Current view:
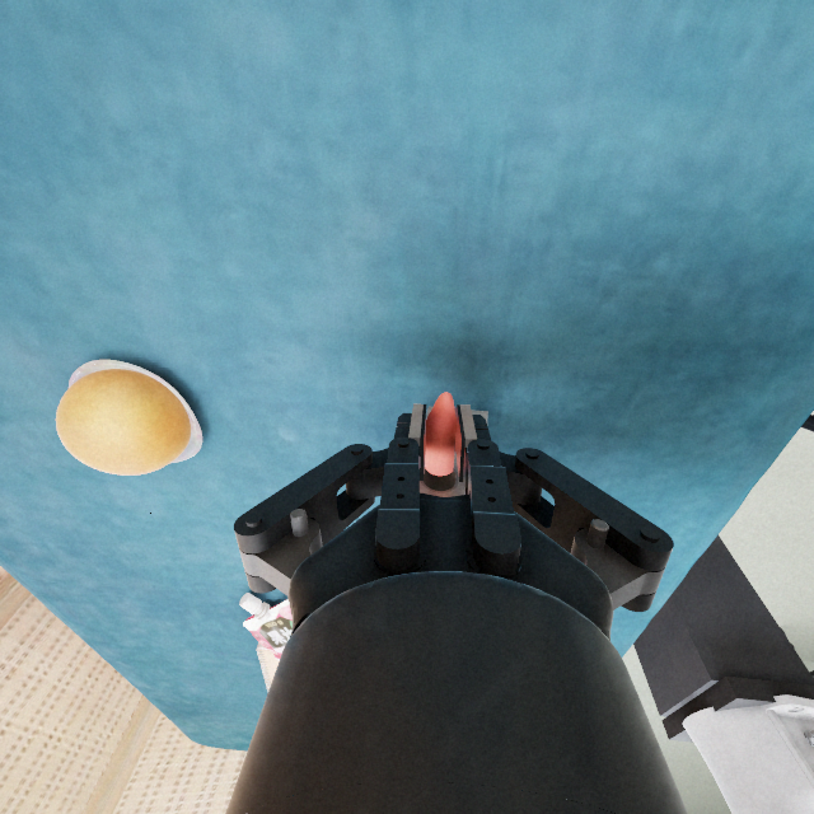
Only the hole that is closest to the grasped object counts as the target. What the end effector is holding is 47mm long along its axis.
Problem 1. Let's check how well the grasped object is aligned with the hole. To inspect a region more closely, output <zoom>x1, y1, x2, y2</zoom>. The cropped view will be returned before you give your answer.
<zoom>350, 350, 520, 520</zoom>
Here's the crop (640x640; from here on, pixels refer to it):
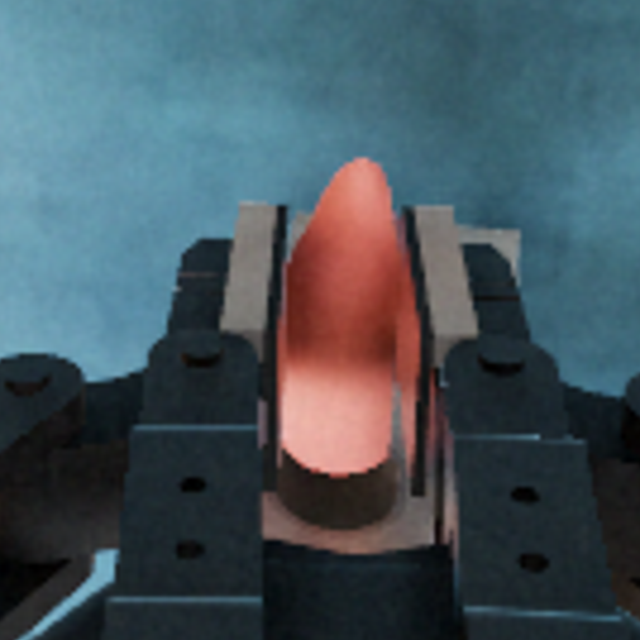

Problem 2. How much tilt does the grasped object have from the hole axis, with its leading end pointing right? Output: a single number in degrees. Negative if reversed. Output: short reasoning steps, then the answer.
Leading end at (337, 436)
30 mm back along its center line: (347, 264)
If it were straight, that would be at (342, 271)
The difference has a component of 5.1 px right
At about 7.68 px/mm, that's 5.1 / 7.68 = 0.7 mm
Its tail end leans asin(0.7 / 30) = 1° that way, so its leading end points left
Answer: -1

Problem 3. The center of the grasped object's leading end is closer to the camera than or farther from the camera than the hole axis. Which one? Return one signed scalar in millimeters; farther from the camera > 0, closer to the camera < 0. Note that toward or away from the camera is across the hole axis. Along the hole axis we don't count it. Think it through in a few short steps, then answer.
Leading end at (337, 436), hole at (336, 481)
Gap along the axis ≈ 7.0 mm
Pushed straight in, it lands at (336, 470)
Its miss has a component of 10.5 px farther from the camera
Scale that way ≈ 5.09 px/mm
Offset = 10.5 / 5.09 = 2.1 mm
Answer: 2.1

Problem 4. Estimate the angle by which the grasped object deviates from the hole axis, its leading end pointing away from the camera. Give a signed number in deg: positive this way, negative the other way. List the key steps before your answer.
Leading end at (337, 436)
30 mm back along its center line: (347, 264)
If it were straight, that would be at (342, 271)
The difference has a component of 7.6 px farther from the camera
At about 4.78 px/mm, that's 7.6 / 4.78 = 1.6 mm
Its tail end leans asin(1.6 / 30) = 3° that way, so its leading end points closer to the camera
Answer: -3

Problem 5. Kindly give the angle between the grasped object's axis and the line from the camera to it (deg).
48°

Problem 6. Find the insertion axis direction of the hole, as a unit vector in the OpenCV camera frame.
[0.03, 0.80, 0.60]

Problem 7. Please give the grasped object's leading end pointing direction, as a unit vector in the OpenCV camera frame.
[0.00, 0.83, 0.55]

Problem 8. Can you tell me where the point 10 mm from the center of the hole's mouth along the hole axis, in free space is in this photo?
(337, 431)
